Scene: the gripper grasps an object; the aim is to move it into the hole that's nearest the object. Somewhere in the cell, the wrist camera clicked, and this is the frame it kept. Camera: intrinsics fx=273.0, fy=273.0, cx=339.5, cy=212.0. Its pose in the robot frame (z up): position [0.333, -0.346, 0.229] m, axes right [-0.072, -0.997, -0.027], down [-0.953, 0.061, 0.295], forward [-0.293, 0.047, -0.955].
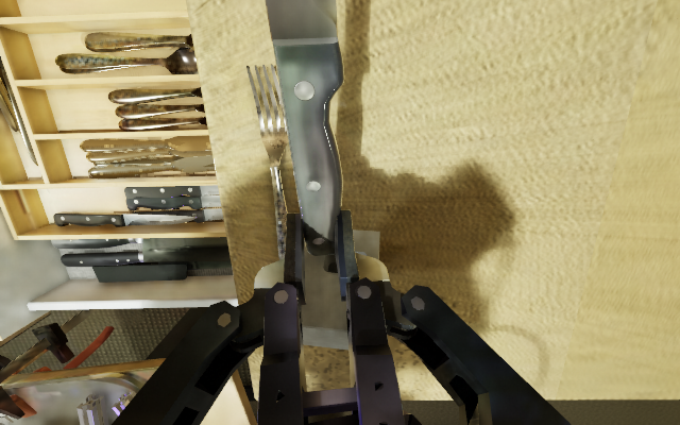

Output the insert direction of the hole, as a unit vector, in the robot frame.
[-0.83, 0.00, -0.56]
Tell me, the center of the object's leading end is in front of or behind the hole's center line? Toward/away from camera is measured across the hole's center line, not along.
Behind
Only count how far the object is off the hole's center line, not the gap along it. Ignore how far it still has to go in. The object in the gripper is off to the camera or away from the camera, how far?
Away from the camera, 3.6 mm.
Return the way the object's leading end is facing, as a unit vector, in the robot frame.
[-0.84, 0.07, -0.54]
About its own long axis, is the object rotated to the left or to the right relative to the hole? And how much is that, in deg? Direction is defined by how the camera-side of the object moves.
Right, 14.5°
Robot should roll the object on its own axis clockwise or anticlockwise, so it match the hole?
clockwise
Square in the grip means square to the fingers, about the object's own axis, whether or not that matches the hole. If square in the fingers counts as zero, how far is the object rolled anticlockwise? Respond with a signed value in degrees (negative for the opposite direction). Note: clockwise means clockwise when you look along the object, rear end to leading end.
2.1
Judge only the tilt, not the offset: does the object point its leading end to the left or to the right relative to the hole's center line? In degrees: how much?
Left, 4.4°
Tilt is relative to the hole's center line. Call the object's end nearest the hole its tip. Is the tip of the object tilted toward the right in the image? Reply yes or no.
no
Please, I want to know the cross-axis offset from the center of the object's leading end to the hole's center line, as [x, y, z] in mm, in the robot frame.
[-1.2, -10.5, 1.8]
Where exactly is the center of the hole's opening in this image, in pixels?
(345, 261)
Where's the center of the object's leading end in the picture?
(325, 248)
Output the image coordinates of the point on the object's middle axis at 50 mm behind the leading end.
(321, 185)
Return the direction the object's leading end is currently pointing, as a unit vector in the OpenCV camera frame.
[0.00, 0.64, 0.77]
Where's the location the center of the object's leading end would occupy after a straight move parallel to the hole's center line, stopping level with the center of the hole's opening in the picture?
(328, 259)
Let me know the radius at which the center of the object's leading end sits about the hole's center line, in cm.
1.07 cm
